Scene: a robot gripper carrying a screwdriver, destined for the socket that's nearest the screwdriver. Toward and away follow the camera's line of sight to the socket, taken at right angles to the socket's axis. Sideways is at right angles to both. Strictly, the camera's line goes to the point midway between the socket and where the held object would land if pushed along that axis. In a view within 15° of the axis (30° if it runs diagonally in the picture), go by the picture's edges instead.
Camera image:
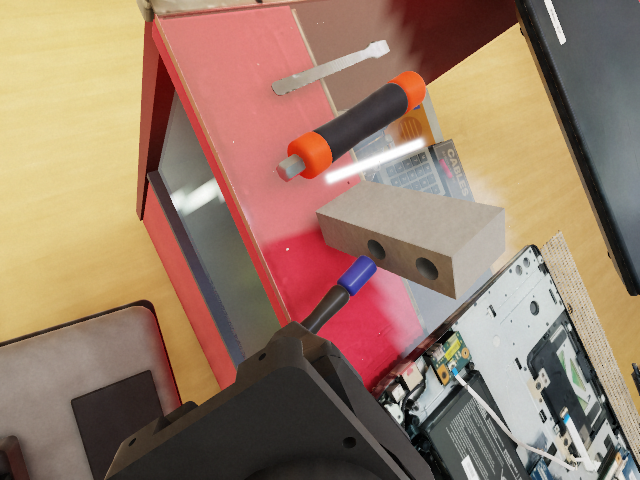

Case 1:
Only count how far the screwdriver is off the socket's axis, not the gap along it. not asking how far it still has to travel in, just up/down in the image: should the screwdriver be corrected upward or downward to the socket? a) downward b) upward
b
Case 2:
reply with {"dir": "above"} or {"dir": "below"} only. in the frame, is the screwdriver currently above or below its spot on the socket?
{"dir": "below"}
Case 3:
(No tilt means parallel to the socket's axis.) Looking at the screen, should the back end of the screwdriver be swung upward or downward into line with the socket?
upward
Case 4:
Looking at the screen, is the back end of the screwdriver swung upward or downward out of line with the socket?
downward
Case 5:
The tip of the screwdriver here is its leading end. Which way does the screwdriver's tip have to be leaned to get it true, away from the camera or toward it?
Away
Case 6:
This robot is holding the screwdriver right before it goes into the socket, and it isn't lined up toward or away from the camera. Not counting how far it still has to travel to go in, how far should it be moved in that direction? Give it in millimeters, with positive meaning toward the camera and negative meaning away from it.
+3.4 mm
